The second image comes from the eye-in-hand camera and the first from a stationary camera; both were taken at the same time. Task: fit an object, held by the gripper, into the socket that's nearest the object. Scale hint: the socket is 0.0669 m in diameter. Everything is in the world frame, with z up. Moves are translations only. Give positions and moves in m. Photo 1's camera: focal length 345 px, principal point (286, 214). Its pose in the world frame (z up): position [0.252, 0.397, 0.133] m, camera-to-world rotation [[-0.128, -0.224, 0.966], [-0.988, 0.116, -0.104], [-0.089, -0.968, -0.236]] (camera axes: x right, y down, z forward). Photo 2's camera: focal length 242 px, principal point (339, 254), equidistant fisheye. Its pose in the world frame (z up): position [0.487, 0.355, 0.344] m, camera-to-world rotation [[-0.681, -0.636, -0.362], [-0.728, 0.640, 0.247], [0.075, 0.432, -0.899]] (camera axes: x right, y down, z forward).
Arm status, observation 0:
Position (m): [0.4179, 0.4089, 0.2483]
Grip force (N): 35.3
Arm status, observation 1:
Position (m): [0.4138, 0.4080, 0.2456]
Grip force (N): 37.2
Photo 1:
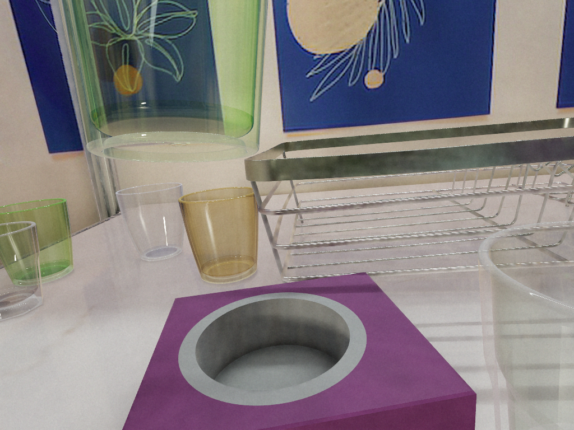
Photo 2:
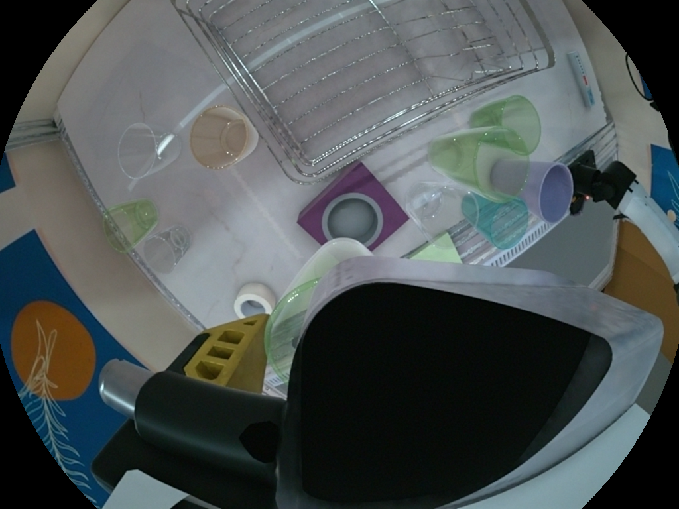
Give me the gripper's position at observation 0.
[0.4179, 0.4089, 0.2483]
